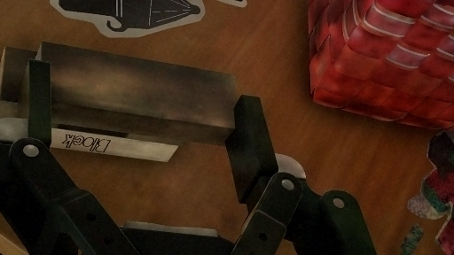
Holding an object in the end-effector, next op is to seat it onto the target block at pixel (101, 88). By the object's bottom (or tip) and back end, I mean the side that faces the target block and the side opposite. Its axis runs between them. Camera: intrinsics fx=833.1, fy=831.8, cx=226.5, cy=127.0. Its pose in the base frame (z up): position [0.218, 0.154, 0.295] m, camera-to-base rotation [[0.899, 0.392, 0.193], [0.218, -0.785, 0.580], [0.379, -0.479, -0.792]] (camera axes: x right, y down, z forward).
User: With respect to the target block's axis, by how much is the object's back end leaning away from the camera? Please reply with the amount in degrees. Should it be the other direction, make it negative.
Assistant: -1
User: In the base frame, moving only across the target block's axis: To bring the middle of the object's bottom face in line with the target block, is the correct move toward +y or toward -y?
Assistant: +y
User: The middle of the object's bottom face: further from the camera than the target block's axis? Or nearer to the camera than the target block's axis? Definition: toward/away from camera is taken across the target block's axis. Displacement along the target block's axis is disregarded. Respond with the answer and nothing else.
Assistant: nearer
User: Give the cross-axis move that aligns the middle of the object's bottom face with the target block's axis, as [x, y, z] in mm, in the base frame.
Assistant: [-12.5, 6.8, 0.0]
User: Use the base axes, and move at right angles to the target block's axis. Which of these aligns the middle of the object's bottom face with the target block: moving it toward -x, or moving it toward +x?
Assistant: -x
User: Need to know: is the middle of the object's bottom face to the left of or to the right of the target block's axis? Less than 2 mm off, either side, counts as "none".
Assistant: right
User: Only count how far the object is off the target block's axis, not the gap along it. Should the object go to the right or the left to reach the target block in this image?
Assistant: The left
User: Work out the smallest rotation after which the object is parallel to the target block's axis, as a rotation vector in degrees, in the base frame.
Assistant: [-1, -1, 0]
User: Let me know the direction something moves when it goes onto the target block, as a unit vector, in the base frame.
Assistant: [0.00, 0.00, -1.00]
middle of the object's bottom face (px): [131, 105]
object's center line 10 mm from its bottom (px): [139, 92]
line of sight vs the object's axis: 34 degrees
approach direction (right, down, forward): [-0.38, 0.48, 0.79]
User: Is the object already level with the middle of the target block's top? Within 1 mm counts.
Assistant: no
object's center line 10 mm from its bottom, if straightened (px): [139, 92]
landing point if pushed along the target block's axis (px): [126, 114]
